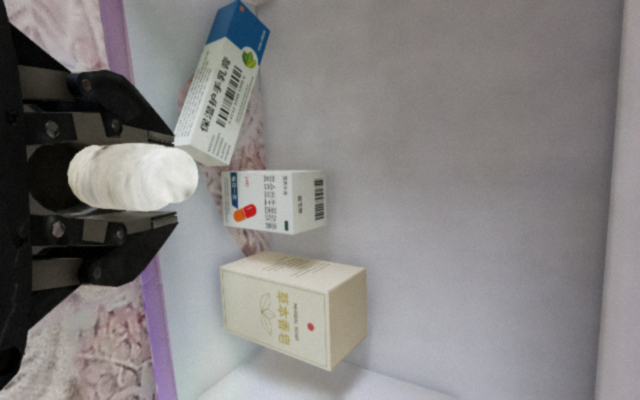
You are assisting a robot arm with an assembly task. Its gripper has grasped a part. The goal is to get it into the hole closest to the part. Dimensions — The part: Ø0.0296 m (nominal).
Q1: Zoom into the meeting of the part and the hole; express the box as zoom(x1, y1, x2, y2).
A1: zoom(0, 30, 250, 280)
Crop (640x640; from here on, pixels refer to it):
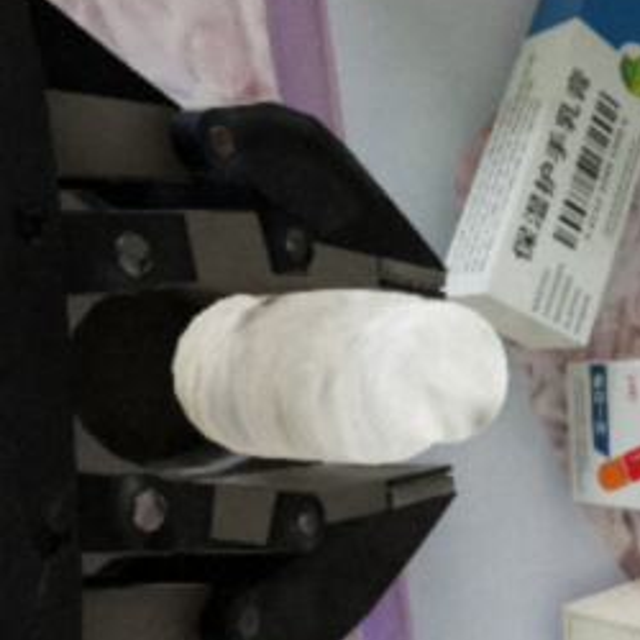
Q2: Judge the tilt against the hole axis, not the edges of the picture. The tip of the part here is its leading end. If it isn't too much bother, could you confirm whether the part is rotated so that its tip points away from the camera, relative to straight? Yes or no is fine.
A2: No
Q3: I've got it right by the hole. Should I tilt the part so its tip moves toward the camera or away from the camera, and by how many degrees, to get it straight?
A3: Tip away from the camera, 8°
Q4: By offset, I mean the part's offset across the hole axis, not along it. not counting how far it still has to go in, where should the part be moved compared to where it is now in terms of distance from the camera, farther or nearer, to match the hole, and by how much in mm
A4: nearer, 9.5 mm
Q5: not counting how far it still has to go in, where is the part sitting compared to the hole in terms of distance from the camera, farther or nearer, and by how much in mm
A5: farther, 9.5 mm
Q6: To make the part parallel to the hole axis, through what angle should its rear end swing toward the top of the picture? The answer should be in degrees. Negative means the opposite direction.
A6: -1
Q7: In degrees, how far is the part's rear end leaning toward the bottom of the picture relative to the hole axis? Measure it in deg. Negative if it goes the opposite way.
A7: -1
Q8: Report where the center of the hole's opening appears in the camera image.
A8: (190, 375)
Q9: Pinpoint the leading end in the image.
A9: (257, 375)
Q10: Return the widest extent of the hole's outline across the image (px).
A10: 235
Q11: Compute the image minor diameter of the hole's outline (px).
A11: 197
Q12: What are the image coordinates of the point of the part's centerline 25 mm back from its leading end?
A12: (338, 374)
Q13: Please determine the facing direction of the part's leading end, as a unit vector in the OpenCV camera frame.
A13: [-0.87, -0.03, 0.50]
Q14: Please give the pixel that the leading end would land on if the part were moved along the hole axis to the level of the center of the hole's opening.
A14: (250, 375)
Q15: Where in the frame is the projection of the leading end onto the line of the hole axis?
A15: (197, 375)
